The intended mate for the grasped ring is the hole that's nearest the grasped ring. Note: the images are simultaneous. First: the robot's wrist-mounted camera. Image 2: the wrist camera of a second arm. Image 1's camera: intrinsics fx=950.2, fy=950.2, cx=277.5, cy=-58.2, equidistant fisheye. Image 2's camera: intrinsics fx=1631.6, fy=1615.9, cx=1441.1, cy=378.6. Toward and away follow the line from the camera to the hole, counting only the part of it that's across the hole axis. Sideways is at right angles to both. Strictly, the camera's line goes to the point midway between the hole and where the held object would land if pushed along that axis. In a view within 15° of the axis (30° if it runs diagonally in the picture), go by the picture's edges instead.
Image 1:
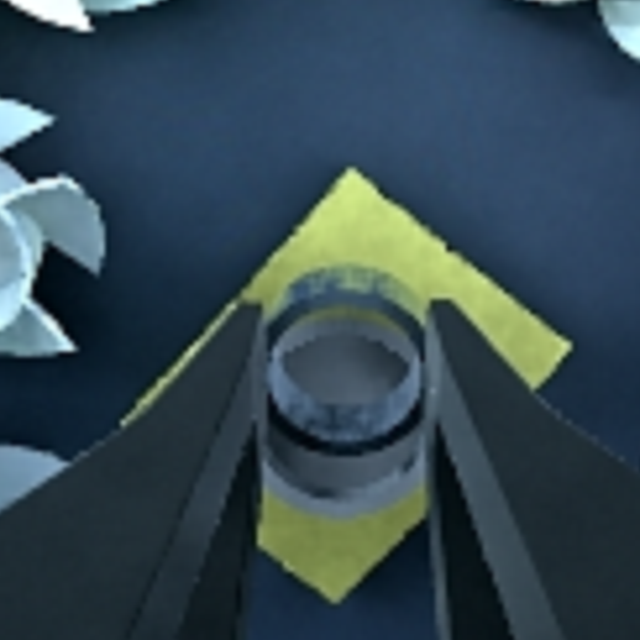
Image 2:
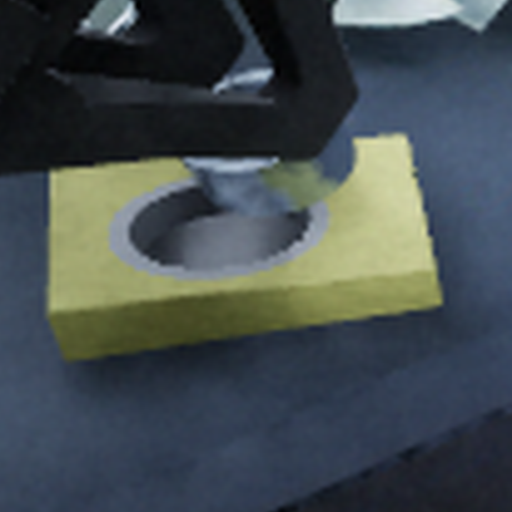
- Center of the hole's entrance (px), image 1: (341, 419)
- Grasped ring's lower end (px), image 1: (347, 344)
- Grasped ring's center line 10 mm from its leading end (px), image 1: (345, 372)
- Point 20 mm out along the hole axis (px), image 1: (335, 449)
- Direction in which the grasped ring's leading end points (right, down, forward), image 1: [0.10, 0.05, 0.99]
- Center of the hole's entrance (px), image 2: (221, 224)
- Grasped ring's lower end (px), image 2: (279, 165)
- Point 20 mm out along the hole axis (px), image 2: (192, 124)
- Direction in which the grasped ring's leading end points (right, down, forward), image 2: [-0.14, 0.59, 0.80]
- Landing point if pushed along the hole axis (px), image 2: (287, 194)
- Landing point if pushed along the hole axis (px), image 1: (348, 339)

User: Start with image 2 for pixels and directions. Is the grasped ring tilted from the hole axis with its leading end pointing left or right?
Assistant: Right

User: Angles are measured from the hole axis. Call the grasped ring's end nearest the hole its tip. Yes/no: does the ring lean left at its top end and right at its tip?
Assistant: yes

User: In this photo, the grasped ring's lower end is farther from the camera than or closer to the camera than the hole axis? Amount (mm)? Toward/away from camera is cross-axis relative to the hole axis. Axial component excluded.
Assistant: Farther, 6.2 mm

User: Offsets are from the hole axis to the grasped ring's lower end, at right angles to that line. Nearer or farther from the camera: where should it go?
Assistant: nearer

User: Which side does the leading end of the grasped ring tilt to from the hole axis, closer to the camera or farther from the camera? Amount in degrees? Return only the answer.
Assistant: Farther, 9°

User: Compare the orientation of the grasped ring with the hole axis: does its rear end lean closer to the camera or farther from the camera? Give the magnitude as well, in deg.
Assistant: Closer, 9°

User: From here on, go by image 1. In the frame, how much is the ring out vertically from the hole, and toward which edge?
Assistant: 11.9 mm, toward the top edge

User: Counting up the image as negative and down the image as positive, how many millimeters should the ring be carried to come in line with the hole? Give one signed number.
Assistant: +11.9 mm
